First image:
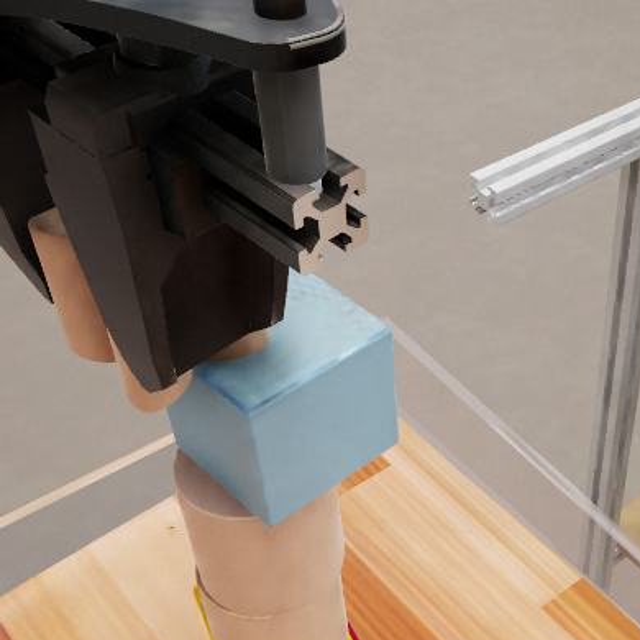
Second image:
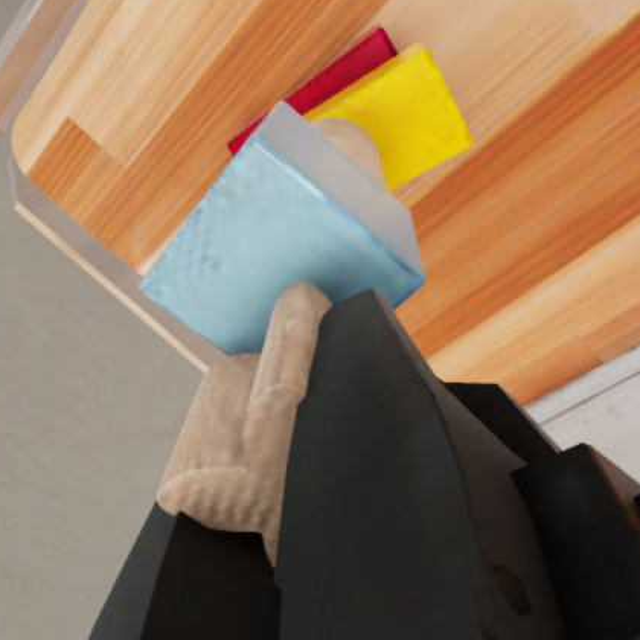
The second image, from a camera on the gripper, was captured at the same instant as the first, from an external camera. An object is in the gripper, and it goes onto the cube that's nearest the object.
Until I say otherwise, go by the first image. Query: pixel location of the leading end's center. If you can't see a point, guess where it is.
[169, 340]

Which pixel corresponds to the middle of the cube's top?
[268, 327]

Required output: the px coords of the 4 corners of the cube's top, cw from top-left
[141, 328], [287, 252], [394, 326], [246, 416]

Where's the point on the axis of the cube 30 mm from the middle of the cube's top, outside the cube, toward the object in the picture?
[242, 175]

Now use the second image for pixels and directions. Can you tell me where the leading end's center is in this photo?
[310, 379]

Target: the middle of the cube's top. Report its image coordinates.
[273, 286]

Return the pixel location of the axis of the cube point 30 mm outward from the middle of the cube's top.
[233, 428]

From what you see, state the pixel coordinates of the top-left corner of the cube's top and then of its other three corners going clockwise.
[252, 132], [431, 283], [290, 405], [132, 288]

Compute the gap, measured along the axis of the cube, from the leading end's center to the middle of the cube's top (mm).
0.6

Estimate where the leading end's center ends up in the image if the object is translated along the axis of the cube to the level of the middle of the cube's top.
[311, 377]

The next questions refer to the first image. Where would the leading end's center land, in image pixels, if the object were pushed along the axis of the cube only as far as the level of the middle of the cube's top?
[170, 343]

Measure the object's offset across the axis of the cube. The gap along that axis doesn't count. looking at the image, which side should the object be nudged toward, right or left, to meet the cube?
right

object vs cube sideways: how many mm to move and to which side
16.2 mm, right

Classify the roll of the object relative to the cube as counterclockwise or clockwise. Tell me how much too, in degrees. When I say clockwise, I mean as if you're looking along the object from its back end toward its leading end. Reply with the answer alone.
2° counterclockwise

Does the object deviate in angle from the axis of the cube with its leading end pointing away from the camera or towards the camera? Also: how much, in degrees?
1° away

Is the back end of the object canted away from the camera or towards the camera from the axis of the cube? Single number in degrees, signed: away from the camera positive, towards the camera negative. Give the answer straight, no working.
-1

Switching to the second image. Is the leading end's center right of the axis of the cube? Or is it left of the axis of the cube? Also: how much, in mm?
7.8 mm right

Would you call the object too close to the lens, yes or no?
No

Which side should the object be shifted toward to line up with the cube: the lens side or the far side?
the lens side
